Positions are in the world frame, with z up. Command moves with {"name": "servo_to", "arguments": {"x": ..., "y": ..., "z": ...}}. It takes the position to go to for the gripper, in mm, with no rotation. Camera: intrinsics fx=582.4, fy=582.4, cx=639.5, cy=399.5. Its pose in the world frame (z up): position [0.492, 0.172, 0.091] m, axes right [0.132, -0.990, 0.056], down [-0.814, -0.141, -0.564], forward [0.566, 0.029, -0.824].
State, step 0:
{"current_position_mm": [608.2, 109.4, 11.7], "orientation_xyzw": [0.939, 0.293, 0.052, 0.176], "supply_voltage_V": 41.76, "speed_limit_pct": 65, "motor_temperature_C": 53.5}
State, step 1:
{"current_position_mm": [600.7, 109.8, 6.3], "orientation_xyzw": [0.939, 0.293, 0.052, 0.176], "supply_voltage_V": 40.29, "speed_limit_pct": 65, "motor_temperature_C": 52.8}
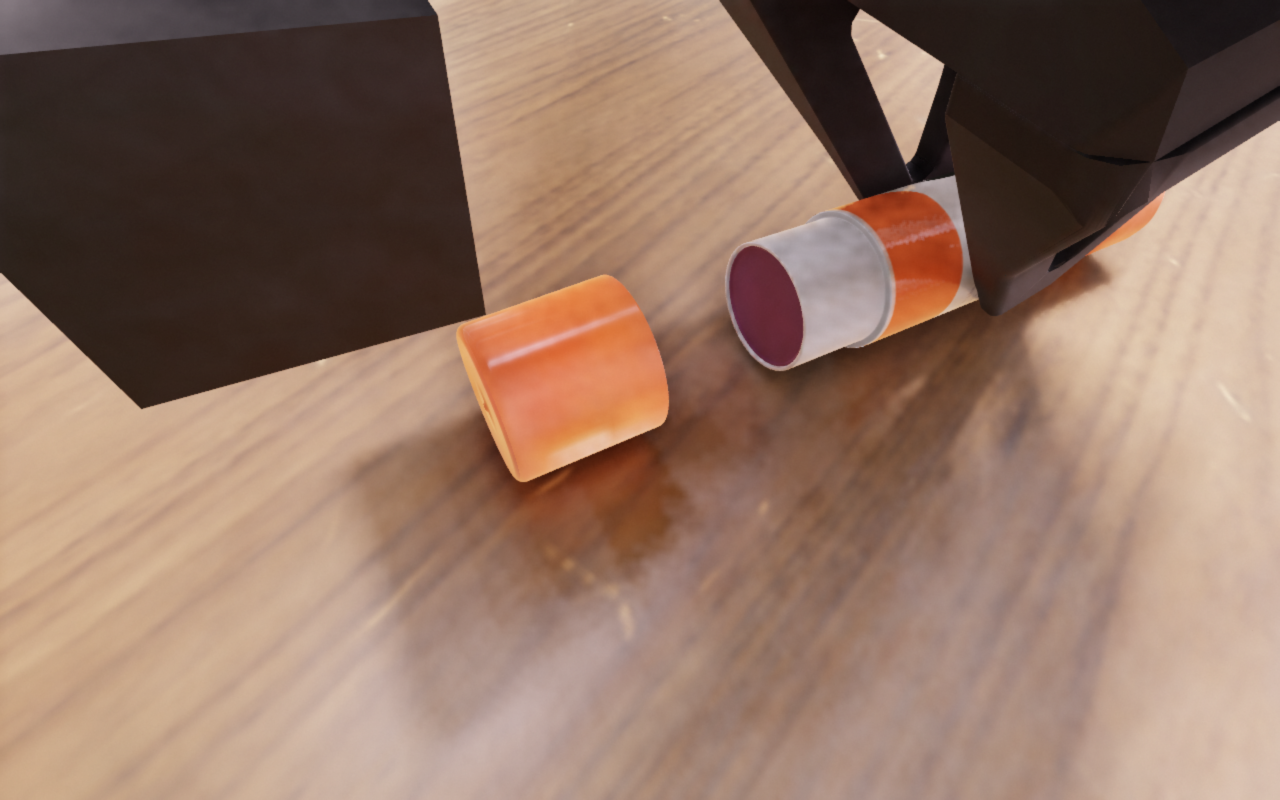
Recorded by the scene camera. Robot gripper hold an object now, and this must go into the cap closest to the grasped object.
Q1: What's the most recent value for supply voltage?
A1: 40.29 V
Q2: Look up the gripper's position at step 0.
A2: [608.2, 109.4, 11.7]
